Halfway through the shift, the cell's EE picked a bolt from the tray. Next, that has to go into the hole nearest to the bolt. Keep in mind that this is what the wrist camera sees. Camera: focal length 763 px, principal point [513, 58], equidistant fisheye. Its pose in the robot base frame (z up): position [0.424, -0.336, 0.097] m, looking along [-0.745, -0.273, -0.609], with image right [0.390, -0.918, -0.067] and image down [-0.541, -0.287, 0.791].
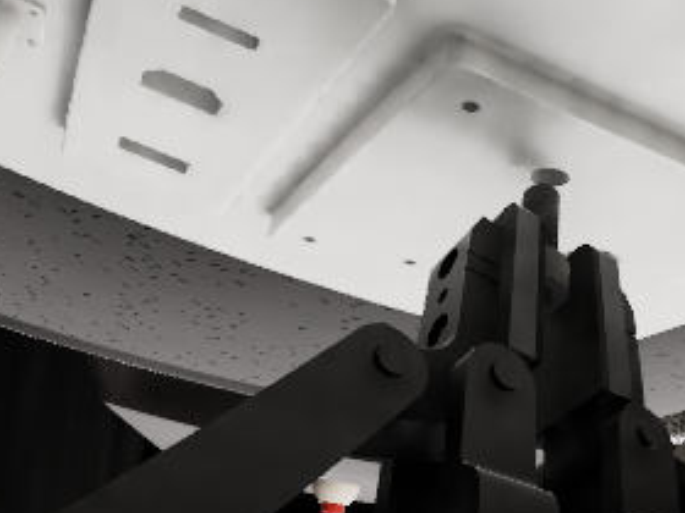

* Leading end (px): [541, 196]
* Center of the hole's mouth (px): [549, 178]
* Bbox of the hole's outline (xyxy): [529, 168, 568, 187]
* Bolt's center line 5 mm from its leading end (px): [540, 212]
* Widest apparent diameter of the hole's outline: 39 px
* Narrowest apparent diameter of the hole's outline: 19 px
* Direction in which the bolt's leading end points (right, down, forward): [0.07, -0.54, 0.84]
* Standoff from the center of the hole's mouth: 6.1 mm
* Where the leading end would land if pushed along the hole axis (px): [542, 172]
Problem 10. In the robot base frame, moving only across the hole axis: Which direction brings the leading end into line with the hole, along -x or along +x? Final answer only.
-x
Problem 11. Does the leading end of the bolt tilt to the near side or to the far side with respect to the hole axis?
Far side
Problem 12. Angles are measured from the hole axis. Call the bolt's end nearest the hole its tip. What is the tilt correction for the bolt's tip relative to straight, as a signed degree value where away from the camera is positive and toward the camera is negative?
-20°
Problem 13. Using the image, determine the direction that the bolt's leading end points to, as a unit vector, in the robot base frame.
[-0.31, -0.14, -0.94]
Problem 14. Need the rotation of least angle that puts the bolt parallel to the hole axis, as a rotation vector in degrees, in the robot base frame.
[8, -18, 0]
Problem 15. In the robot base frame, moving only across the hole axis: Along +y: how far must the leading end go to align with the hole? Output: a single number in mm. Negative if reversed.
-2.5
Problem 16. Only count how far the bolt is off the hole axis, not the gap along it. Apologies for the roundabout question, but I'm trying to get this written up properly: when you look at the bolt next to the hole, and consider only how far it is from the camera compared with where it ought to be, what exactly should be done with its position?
Move it farther from the camera
